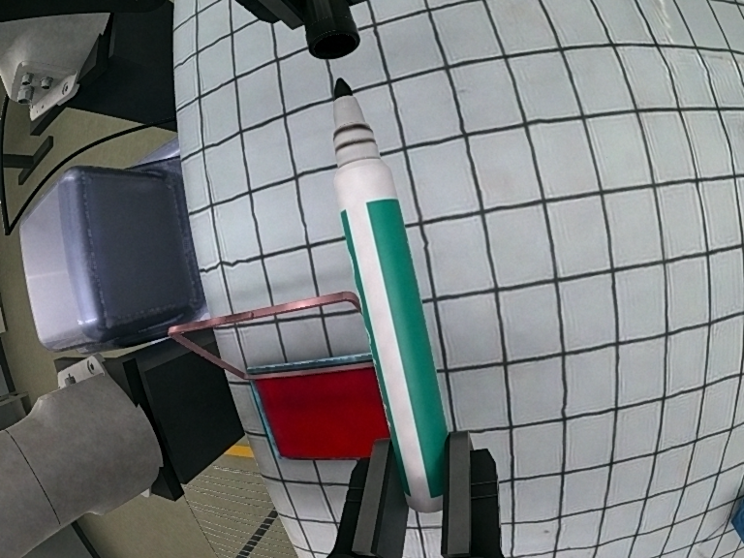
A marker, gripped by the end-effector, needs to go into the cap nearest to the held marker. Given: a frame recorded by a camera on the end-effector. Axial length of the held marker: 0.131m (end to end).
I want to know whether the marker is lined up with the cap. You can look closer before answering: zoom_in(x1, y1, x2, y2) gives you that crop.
zoom_in(230, 0, 400, 170)
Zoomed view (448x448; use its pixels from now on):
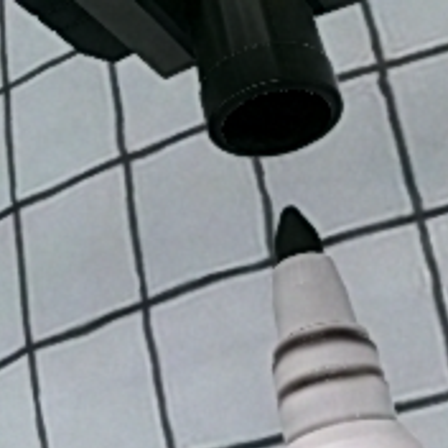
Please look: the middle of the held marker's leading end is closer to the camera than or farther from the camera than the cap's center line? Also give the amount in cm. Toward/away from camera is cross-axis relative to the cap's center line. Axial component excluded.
0.11 cm farther
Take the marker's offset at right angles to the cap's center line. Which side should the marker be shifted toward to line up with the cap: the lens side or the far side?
the lens side
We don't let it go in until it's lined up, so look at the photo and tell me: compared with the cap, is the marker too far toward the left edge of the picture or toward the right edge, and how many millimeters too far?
Toward the left edge, 1.0 mm
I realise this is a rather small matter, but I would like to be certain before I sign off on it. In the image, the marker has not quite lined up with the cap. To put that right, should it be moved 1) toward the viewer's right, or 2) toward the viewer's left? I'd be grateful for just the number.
1
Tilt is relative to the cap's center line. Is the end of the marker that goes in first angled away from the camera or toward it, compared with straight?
away
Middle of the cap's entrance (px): (276, 122)
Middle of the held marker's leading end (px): (288, 208)
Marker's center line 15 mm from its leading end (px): (315, 321)
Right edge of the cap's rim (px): (331, 110)
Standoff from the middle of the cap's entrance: 1.14 cm
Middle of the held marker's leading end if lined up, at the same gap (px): (296, 201)
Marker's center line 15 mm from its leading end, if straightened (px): (316, 323)
